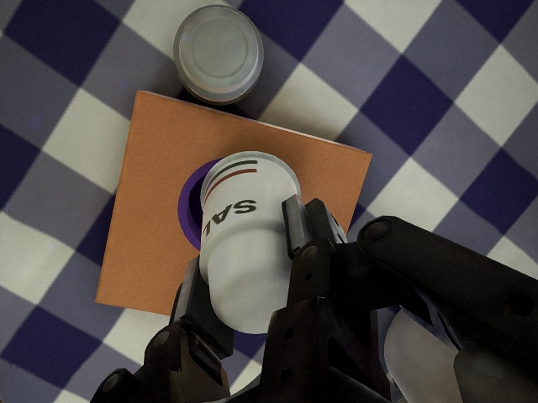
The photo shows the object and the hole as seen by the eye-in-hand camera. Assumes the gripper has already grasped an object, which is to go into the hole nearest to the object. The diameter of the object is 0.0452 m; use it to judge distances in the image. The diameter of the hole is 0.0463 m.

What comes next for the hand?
Swing the object's rear end 3 deg right and 15 deg up in the image, pivoting on its leading end. Move the object 7.9 mm left and 12.2 mm down in the image. Then guide it straight in.
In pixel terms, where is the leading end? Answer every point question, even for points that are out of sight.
[250, 196]
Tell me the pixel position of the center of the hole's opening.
[232, 210]
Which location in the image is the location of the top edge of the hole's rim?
[231, 165]
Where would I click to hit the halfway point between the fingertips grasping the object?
[256, 241]
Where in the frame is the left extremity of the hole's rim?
[186, 212]
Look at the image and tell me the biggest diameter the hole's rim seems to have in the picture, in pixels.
92 px
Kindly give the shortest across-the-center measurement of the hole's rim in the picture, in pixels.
87 px
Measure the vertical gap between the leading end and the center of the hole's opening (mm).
20.7 mm
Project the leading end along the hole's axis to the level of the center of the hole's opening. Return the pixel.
[247, 186]
